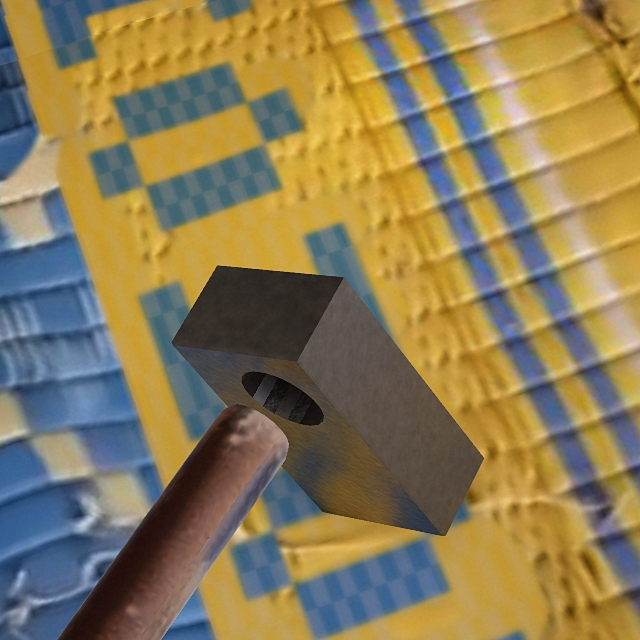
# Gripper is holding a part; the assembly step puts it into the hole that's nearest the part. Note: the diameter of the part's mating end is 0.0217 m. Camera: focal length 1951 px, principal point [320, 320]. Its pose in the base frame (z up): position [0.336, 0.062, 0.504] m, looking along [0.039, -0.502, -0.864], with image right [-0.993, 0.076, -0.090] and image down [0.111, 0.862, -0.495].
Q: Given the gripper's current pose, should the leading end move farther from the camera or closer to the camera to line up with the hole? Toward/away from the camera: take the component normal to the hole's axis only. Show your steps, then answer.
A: Leading end at [258, 428], hole at [282, 398]
Gap along the axis ≈ 12.8 mm
Pushed straight in, it lands at [279, 390]
Its miss has a component of 5.8 px closer to the camera
Scale that way ≈ 1.34 px/mm
Offset = 5.8 / 1.34 = 4.3 mm
Answer: farther
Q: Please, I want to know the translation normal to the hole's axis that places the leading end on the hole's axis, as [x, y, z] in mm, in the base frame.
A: [-0.4, 0.2, -4.7]
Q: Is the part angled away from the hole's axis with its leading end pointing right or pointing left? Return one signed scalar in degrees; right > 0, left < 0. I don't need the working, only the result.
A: 6
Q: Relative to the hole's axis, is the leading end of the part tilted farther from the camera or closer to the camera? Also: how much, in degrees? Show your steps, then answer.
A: Leading end at [258, 428]
50 mm back along its center line: [156, 572]
If it were straight, that would be at [170, 584]
The difference has a component of 2.1 px closer to the camera
At about 1.03 px/mm, that's 2.1 / 1.03 = 2.0 mm
Its back end leans asin(2.0 / 50) = 2° that way, so its leading end points farther from the camera
Answer: farther, 2°
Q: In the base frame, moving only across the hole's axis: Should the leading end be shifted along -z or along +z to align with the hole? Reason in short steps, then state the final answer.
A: Move right ≈ 1.9 mm, along [-0.81, 0.49, -0.32]
Move farther from the camera ≈ 4.3 mm, along [0.27, -0.16, -0.95]
z: 1.9 × -0.32 + 4.3 × -0.95 = -4.7 mm
Answer: -z
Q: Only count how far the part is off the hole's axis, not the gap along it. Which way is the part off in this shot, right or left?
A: It's off to the left.
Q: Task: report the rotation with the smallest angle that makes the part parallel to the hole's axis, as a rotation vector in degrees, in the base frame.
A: [-3, 2, 4]
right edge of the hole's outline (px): [323, 421]
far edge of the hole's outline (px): [274, 413]
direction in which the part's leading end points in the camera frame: [0.52, -0.73, 0.44]
